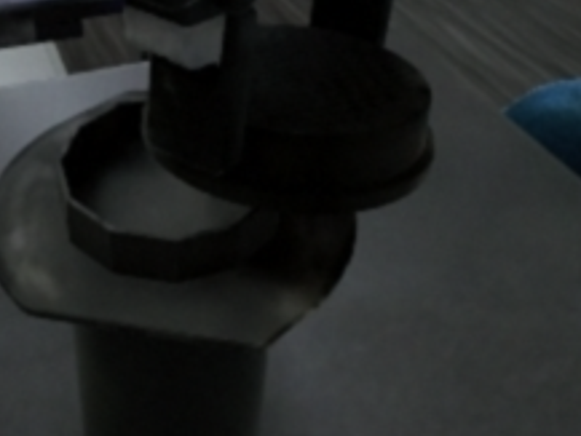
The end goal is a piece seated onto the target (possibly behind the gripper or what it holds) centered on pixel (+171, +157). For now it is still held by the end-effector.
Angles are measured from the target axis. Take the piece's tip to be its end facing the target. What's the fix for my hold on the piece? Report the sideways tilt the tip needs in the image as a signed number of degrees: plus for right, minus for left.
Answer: 3°
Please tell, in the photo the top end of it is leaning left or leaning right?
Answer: right
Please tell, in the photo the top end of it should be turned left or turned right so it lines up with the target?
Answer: left
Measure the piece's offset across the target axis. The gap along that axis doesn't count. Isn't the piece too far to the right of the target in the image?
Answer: Yes
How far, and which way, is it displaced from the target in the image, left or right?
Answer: 29.9 mm right
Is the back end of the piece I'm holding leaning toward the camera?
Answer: No.
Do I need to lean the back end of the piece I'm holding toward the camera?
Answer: Yes.
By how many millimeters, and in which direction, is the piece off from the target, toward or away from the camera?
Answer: 4.9 mm toward the camera
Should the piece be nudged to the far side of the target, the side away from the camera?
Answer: Yes
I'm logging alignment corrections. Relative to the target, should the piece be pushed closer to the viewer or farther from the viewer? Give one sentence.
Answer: It should be pushed farther from the viewer.
